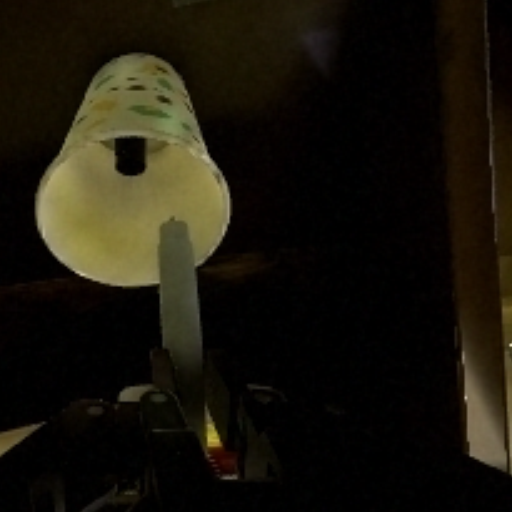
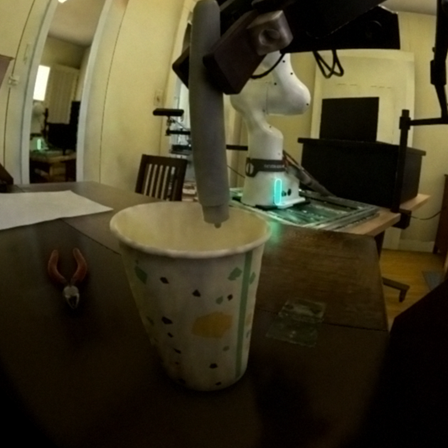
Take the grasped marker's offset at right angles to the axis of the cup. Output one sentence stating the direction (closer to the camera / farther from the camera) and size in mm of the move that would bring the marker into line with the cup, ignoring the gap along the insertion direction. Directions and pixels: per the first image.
Move it 1.9 mm farther from the camera.

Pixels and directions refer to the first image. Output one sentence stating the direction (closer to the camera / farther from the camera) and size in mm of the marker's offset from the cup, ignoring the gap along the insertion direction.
The marker is 1.9 mm closer to the camera.

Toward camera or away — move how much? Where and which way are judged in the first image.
1.9 mm away from the camera.

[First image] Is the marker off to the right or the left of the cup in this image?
The right

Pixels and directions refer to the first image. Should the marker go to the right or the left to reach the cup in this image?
The left

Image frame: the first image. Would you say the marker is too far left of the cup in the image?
No

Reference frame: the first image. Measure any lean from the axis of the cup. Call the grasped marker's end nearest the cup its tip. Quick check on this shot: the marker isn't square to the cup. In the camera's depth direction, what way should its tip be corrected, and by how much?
Away from the camera, 14°

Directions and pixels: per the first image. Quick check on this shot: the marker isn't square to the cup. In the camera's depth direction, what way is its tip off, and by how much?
Toward the camera, 14°
